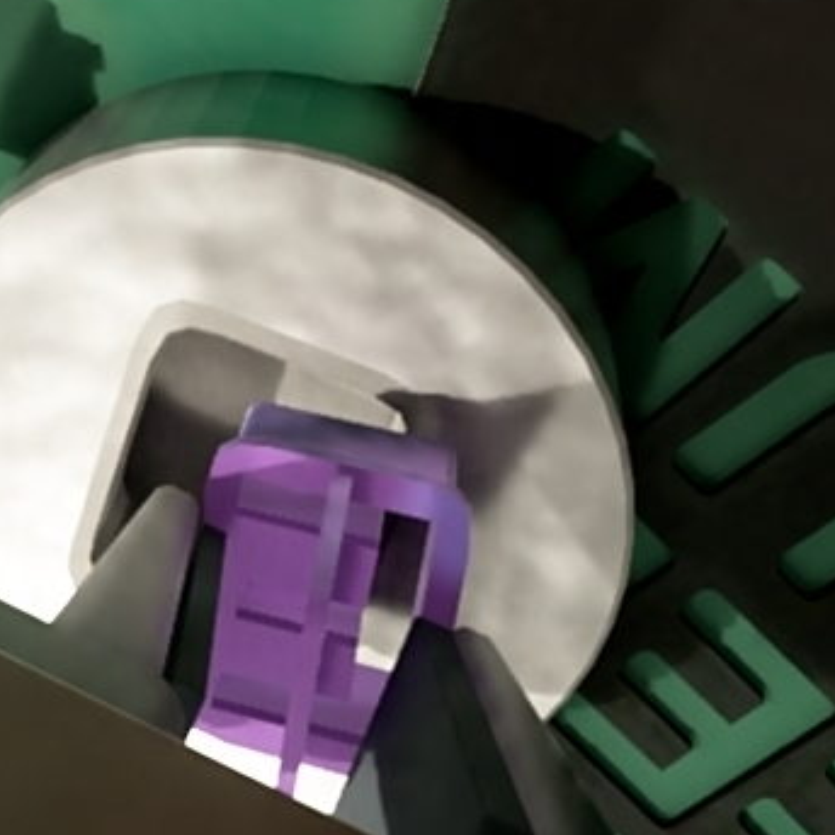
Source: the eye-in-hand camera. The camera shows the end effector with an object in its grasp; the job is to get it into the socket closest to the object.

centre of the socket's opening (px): [239, 498]
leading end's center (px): [331, 544]
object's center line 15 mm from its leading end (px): [312, 641]
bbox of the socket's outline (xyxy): [72, 313, 420, 675]
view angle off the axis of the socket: 33°
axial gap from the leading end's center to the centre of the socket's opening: 3 mm
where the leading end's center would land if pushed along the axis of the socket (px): [335, 522]
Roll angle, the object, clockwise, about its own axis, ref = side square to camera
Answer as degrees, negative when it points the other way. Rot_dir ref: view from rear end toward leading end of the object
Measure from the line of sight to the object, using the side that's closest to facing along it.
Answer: -1
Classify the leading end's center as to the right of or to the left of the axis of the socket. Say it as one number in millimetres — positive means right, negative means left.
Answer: 9
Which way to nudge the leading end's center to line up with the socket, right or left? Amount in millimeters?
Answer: 9 mm left
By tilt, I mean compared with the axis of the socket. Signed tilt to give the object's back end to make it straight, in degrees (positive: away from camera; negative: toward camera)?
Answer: +4°
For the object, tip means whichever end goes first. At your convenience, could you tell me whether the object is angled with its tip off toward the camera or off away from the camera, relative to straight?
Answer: Away
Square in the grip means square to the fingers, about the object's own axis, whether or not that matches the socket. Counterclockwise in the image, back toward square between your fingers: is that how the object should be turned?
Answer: No
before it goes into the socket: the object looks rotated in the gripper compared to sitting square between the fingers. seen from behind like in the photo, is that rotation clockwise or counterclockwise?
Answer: counterclockwise
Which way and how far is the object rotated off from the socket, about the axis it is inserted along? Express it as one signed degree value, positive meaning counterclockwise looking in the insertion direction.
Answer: +11°
